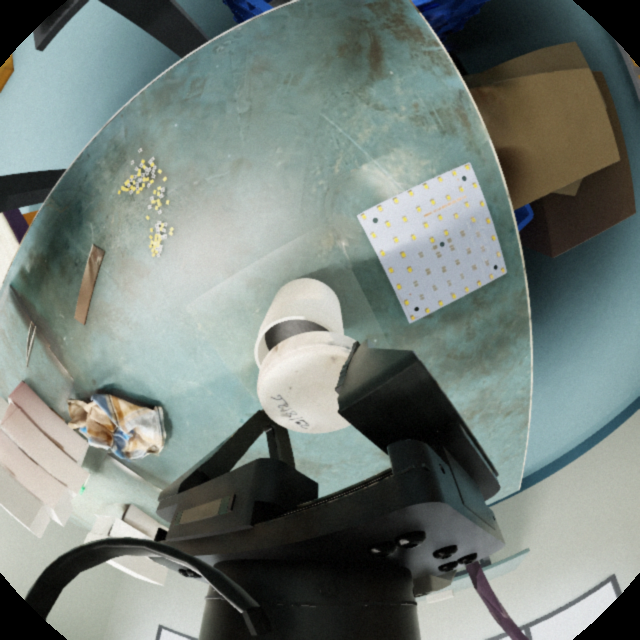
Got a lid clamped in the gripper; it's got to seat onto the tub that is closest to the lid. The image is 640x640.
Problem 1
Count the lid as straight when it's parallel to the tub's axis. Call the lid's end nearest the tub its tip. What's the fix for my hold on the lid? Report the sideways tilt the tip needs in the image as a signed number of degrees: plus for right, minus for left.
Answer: 6°
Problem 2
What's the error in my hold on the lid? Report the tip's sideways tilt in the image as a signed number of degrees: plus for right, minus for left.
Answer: -6°
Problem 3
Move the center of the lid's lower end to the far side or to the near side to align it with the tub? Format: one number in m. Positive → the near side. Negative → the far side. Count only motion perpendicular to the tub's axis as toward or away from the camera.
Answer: 0.0024
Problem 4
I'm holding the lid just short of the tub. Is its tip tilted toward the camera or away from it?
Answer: Toward the camera.
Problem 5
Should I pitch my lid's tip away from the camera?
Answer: Yes.
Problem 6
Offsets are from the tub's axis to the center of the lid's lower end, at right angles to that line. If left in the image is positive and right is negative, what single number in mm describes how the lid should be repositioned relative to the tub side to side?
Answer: +11.2 mm
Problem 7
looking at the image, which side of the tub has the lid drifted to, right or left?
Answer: right
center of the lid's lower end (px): (317, 378)
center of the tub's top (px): (299, 357)
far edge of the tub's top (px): (296, 392)
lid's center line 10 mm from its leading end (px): (318, 391)
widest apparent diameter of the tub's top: 91 px
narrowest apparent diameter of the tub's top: 75 px
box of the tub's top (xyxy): [254, 316, 344, 392]
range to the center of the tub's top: 16.4 cm
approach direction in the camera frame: [0.02, -0.43, 0.90]
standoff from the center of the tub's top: 0.0152 m
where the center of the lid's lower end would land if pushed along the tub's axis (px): (317, 362)
